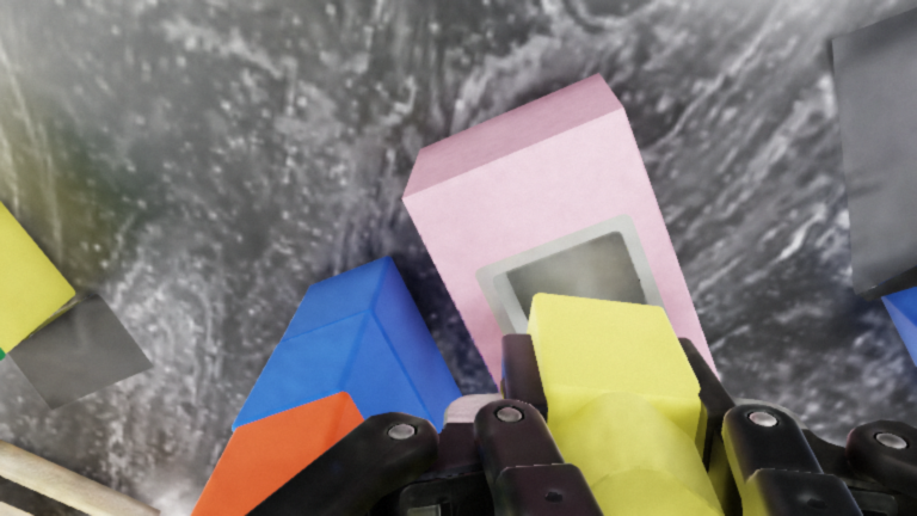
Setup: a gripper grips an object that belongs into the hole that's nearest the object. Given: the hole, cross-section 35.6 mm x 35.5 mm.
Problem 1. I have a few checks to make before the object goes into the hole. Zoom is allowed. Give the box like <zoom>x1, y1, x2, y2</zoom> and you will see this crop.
<zoom>370, 76, 810, 516</zoom>
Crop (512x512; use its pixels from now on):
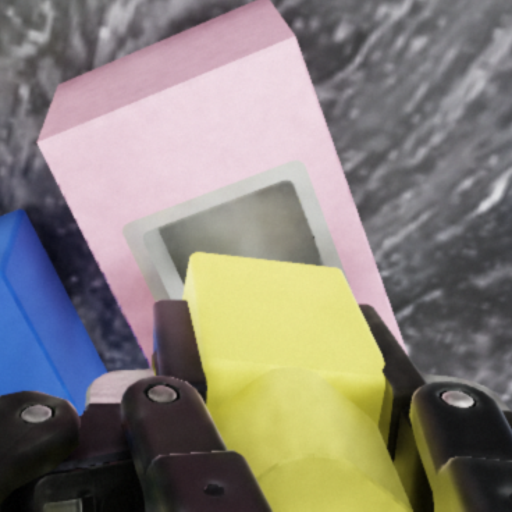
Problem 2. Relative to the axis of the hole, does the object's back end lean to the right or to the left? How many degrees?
Right, 1.5°
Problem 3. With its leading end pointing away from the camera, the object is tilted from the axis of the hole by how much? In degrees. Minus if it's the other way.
-0.9
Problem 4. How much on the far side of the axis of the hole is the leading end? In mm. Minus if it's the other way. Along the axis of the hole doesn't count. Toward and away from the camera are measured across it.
4
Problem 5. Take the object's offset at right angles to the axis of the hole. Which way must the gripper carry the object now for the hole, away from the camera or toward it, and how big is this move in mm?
Toward the camera, 4 mm.
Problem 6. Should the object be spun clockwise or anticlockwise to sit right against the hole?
anticlockwise
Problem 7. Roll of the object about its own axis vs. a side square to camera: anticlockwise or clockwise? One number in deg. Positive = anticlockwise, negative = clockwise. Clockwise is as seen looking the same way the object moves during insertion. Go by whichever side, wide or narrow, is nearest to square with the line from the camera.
-23.0
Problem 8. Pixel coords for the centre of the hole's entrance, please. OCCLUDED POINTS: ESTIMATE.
[241, 271]
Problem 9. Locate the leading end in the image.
[252, 324]
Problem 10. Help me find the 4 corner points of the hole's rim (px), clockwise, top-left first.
[139, 234], [291, 177], [341, 308], [197, 356]
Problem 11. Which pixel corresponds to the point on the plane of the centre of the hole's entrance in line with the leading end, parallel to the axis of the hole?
[244, 284]
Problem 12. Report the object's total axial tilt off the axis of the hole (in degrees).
1.7°
